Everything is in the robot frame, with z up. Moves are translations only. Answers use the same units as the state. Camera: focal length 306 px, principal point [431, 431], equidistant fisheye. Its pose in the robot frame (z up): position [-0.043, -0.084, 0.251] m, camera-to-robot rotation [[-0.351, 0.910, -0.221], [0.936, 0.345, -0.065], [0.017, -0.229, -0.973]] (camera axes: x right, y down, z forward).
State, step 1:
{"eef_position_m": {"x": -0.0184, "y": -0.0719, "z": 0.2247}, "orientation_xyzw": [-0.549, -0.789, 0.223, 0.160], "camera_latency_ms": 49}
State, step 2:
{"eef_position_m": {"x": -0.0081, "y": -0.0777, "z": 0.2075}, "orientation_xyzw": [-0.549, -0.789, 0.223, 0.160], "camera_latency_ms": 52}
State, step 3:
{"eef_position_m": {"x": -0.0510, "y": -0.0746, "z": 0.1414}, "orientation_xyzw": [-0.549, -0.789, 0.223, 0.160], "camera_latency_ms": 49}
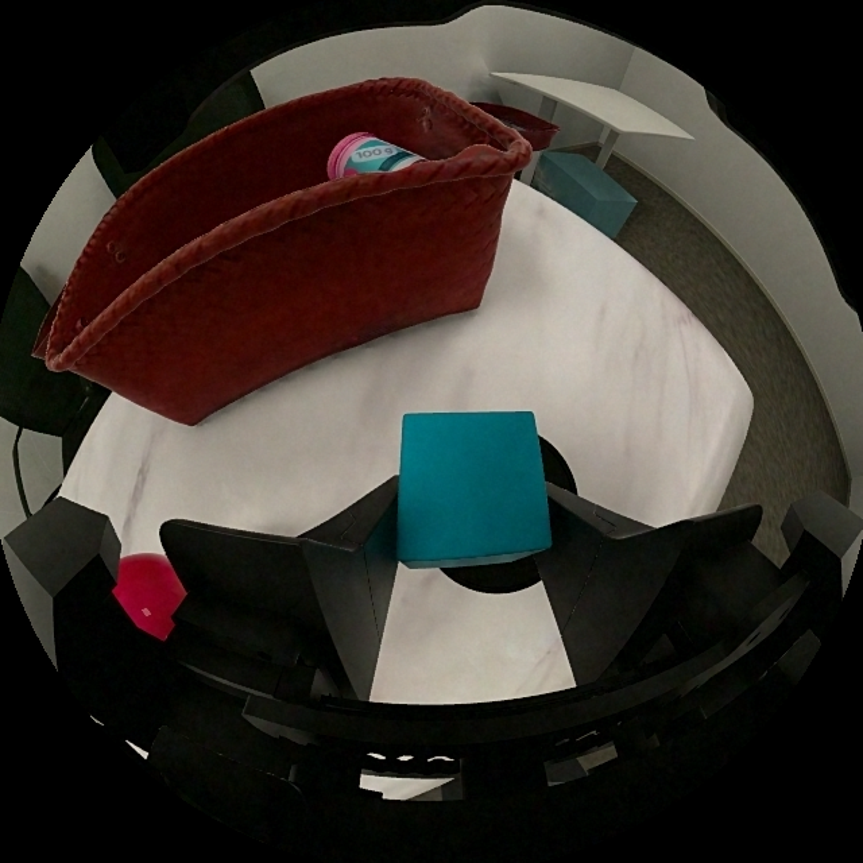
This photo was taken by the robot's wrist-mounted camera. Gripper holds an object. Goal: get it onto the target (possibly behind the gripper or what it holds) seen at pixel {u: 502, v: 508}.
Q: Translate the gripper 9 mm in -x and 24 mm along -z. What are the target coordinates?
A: {"x": -0.0600, "y": -0.0746, "z": 0.1174}

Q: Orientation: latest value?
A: [-0.549, -0.789, 0.223, 0.160]

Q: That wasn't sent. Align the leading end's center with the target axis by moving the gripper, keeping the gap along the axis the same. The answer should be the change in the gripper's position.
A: {"x": -0.0093, "y": 0.0232, "z": 0.0000}

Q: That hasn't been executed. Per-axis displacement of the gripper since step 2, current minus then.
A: {"x": -0.0429, "y": 0.0031, "z": -0.0661}
